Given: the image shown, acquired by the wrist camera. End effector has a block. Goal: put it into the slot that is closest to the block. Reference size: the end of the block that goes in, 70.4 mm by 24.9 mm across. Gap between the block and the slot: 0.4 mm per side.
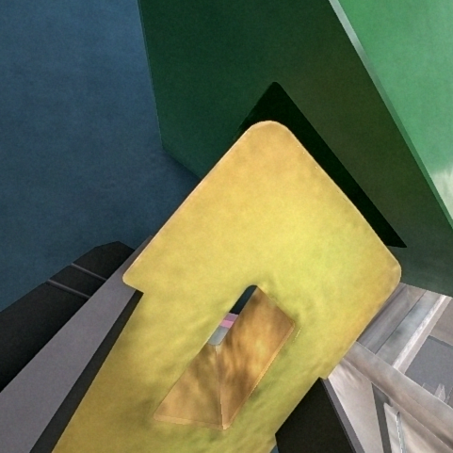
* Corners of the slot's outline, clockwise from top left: (274, 77), (408, 248), (337, 238), (230, 137)

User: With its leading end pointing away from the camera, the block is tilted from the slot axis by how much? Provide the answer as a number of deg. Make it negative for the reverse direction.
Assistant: -10

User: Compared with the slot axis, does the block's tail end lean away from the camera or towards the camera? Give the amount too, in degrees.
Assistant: Away, 10°
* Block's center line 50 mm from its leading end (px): (231, 318)
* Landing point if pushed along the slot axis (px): (326, 193)

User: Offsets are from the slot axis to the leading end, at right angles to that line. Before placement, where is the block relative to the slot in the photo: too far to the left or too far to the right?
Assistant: It's too far to the right.

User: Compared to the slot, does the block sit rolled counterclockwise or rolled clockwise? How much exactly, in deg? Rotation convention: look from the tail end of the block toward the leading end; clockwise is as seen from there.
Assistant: Counterclockwise, 1°

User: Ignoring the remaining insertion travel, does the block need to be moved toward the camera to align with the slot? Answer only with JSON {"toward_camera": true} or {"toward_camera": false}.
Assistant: {"toward_camera": false}

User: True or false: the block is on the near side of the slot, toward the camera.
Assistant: True
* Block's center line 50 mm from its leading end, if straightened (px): (249, 357)
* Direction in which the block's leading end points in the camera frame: [0.62, -0.79, 0.02]

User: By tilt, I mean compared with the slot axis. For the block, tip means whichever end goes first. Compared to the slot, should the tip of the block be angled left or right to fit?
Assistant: Left.

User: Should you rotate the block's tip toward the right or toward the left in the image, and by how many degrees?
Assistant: Toward the left, 11°
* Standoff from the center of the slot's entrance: 3.5 mm
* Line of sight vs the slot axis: 57°
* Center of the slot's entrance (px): (319, 193)
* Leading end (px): (322, 201)
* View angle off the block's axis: 69°
